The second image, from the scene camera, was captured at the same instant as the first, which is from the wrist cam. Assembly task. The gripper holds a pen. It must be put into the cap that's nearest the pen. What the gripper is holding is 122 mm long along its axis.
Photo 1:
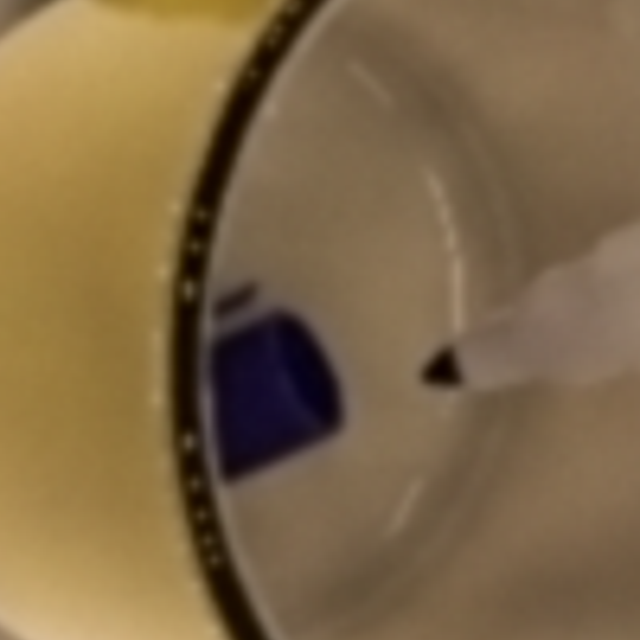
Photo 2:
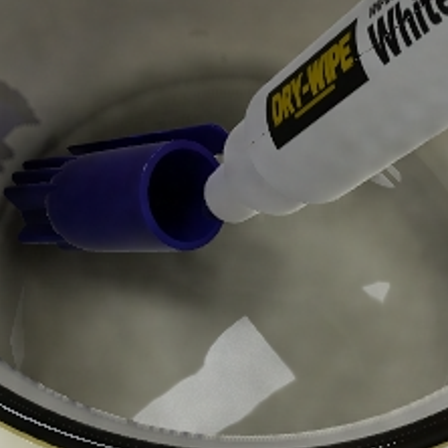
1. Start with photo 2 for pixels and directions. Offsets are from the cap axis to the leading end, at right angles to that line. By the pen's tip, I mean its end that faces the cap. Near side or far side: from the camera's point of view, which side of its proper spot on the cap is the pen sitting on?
Near side

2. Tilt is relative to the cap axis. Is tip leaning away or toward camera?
away

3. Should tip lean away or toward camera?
toward

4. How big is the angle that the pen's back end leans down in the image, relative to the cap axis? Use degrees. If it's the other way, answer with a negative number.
-16

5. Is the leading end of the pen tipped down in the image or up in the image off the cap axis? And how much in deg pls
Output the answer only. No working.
16° down

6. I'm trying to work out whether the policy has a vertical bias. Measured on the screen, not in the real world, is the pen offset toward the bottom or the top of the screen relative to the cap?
Bottom

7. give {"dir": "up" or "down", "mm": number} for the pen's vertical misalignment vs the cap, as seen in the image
{"dir": "down", "mm": 2.6}
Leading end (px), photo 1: [423, 377]
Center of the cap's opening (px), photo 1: [308, 370]
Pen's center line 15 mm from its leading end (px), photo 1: [531, 339]
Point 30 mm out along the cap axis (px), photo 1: [549, 255]
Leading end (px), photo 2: [207, 213]
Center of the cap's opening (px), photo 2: [186, 195]
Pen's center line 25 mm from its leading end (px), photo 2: [291, 149]
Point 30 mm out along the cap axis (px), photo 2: [333, 183]
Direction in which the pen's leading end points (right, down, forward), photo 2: [-0.48, 0.24, 0.85]
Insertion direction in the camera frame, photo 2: [-0.70, -0.01, 0.72]
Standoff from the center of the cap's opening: 11.5 mm
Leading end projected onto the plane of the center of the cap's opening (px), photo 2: [156, 216]
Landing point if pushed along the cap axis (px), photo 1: [331, 420]

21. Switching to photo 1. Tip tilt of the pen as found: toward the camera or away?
As found, the tip is tilted 20° away from the camera.

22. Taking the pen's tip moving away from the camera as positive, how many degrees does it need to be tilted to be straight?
-20°
